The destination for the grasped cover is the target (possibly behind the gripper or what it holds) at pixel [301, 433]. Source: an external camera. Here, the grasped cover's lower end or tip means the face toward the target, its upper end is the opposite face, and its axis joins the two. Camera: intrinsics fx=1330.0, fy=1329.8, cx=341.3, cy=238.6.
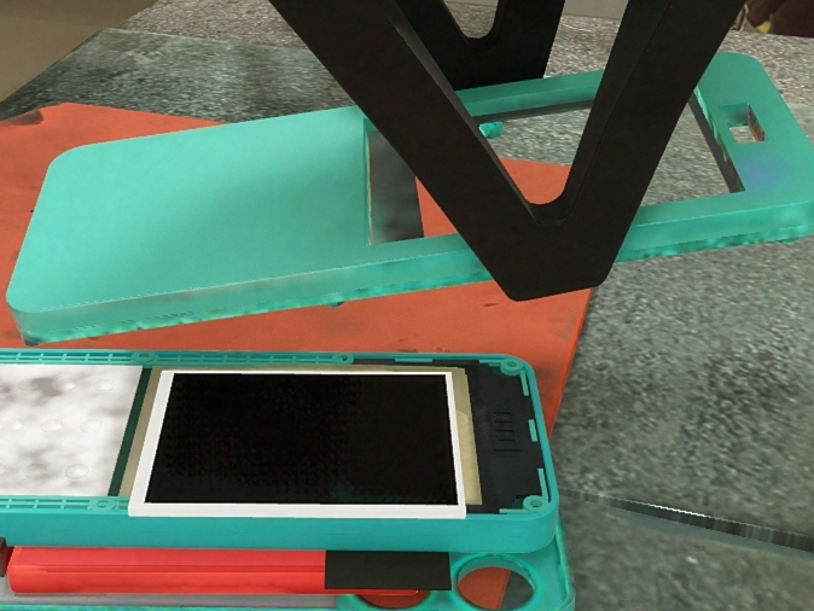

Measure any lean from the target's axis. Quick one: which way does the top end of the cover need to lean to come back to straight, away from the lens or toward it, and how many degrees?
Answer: Away from the lens, 6°

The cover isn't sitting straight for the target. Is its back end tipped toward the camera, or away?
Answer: Toward

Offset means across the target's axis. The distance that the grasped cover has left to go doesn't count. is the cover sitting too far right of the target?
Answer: yes

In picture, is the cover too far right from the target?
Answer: Yes

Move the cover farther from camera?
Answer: No

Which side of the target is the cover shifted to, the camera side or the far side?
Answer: The far side, 10.6 mm.

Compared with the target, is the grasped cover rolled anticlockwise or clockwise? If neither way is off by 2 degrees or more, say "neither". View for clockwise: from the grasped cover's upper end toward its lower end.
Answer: neither

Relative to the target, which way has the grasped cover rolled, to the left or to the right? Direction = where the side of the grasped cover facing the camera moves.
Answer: right

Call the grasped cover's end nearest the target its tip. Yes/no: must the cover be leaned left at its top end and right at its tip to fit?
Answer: no

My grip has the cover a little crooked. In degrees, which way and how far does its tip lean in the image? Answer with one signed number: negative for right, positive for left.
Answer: -9°

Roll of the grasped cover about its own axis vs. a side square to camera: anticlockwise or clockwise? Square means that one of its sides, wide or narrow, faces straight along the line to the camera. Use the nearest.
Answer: clockwise

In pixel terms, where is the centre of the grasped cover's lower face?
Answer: (398, 214)

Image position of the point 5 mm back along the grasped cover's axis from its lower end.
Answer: (394, 189)

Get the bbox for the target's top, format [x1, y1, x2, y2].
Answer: [125, 367, 468, 511]

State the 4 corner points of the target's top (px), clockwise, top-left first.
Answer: (160, 367), (453, 370), (468, 511), (125, 507)

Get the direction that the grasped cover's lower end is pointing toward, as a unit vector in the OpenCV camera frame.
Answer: [0.16, 0.83, 0.54]

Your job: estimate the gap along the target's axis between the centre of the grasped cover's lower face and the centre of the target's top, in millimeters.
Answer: 36.9 mm

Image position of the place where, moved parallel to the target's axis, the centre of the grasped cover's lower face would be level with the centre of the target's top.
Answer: (393, 399)

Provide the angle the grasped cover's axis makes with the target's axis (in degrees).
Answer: 11 degrees
